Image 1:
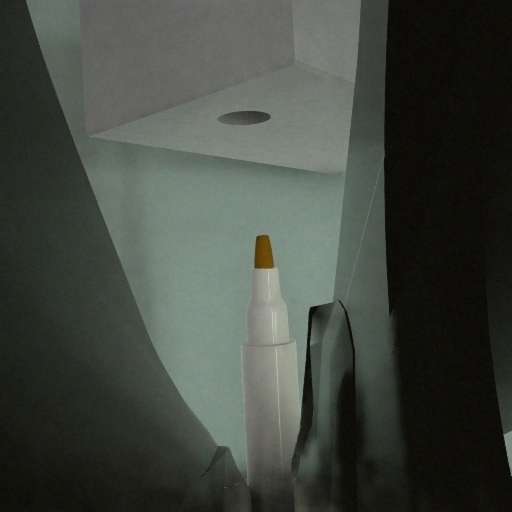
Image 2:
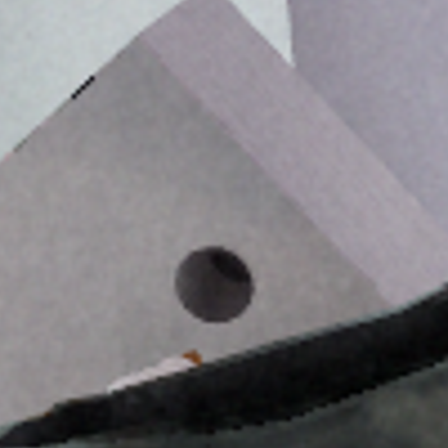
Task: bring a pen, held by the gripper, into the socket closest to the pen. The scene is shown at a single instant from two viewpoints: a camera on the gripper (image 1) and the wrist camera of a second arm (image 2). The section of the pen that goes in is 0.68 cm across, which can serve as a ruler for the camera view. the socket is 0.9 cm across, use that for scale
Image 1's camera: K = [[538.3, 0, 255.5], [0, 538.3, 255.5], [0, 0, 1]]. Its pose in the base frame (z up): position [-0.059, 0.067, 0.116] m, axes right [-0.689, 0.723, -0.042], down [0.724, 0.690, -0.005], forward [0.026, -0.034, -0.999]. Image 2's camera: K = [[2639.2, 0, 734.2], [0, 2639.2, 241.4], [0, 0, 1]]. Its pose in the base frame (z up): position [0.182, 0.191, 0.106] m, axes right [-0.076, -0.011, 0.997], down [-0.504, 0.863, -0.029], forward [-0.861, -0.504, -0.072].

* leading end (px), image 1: [262, 235]
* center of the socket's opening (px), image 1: [244, 118]
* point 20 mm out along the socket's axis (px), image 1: [250, 237]
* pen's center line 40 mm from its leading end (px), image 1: [275, 480]
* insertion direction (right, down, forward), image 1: [-0.05, -1.00, 0.01]
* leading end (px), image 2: [193, 359]
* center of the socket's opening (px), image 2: [214, 285]
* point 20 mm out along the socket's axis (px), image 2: [166, 342]
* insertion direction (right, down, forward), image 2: [0.06, -0.28, 0.96]
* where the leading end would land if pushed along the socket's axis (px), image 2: [238, 302]
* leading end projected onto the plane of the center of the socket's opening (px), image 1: [255, 113]
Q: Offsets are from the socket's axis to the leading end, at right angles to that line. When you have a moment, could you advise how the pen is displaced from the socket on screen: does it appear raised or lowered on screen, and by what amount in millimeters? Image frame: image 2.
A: Lowered, 1.9 mm
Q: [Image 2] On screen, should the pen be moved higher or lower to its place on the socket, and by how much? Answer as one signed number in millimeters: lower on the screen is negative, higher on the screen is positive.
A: +1.9 mm
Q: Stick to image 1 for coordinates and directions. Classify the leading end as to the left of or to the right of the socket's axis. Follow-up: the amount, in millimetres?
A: right, 2.0 mm
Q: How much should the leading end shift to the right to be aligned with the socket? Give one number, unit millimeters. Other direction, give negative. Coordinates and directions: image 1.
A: -2.0
